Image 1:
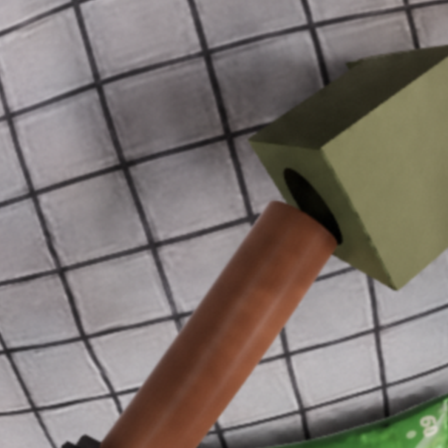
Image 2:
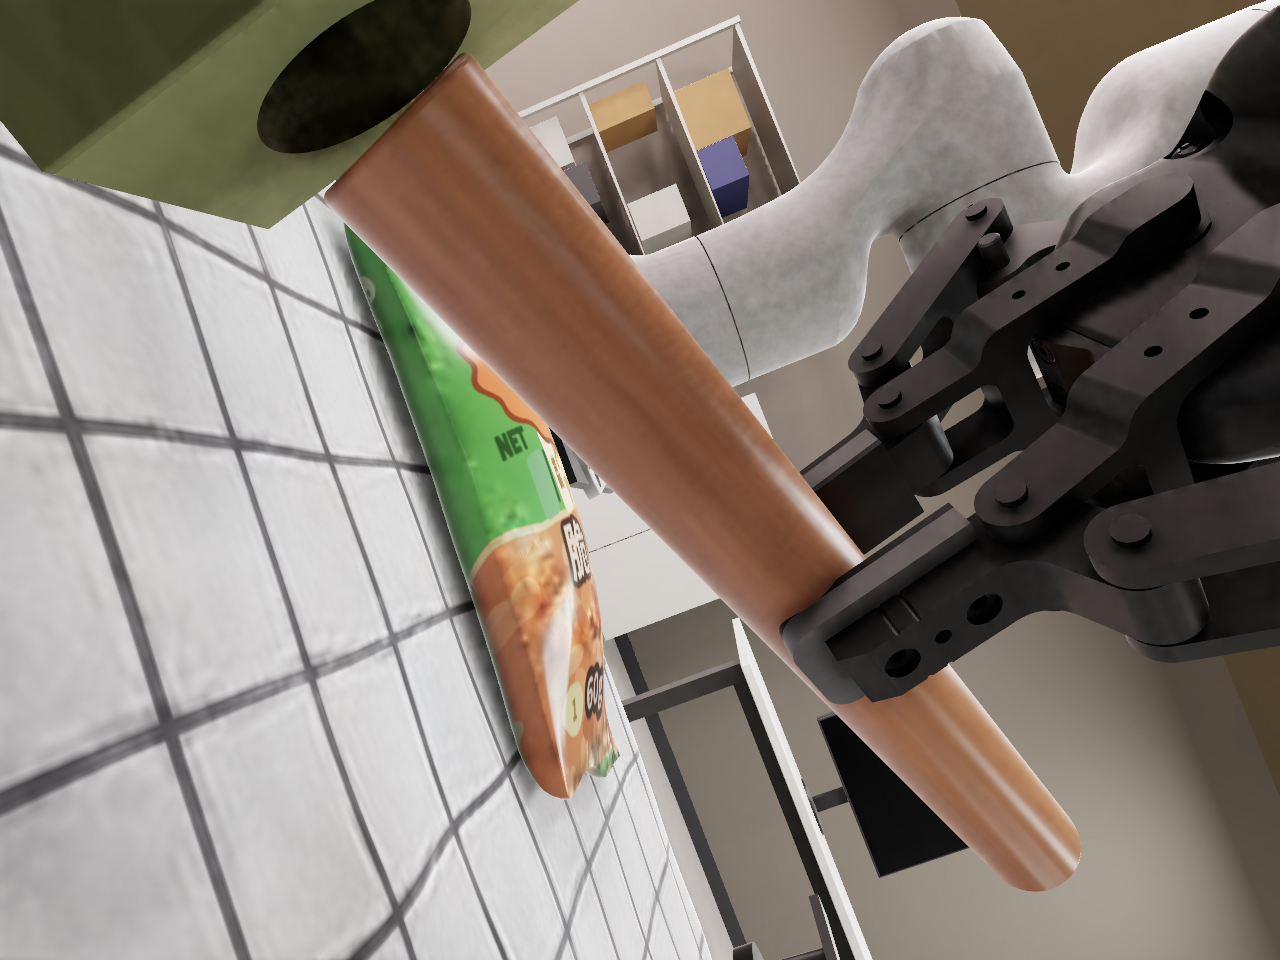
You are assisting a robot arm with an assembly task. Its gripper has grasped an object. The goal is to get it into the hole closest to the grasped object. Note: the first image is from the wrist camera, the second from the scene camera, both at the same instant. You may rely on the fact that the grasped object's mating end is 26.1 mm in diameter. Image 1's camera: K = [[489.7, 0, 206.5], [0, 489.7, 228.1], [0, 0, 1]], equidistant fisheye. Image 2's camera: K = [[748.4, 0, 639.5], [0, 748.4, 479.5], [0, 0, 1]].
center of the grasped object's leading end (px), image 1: (304, 221)
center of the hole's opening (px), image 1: (312, 206)
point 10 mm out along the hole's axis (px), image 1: (287, 225)
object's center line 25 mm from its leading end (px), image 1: (260, 286)
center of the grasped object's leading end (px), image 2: (390, 120)
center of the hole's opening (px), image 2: (369, 76)
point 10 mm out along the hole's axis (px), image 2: (420, 150)
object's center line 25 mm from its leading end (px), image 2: (525, 273)
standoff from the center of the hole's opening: 4.3 mm
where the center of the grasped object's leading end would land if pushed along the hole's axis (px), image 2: (368, 89)
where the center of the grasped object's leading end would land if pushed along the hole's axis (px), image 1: (315, 213)
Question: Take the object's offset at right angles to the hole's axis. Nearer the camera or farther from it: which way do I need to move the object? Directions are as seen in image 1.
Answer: Nearer the camera.
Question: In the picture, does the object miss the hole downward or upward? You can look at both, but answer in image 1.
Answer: It misses downward in the picture.
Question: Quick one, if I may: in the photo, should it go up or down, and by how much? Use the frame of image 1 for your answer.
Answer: Up, 2.3 mm
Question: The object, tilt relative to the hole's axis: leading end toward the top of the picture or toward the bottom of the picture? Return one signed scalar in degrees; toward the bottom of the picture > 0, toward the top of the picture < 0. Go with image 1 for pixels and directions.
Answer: -19
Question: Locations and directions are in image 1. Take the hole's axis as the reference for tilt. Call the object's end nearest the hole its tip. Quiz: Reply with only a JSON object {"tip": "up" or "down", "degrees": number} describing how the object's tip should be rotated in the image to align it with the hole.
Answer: {"tip": "down", "degrees": 19}
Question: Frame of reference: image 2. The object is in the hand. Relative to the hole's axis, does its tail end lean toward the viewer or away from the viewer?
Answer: away
